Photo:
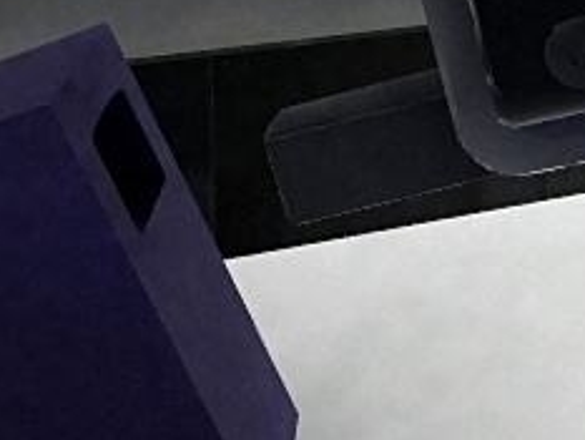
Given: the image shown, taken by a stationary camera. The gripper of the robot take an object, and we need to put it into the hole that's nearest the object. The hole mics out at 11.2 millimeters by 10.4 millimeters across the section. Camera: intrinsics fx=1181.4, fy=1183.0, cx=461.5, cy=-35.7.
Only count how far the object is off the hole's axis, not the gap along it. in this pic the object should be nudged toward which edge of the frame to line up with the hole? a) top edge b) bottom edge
a
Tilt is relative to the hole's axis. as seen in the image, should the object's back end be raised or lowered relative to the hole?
it should be raised.
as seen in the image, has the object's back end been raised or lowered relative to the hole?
it's been lowered.
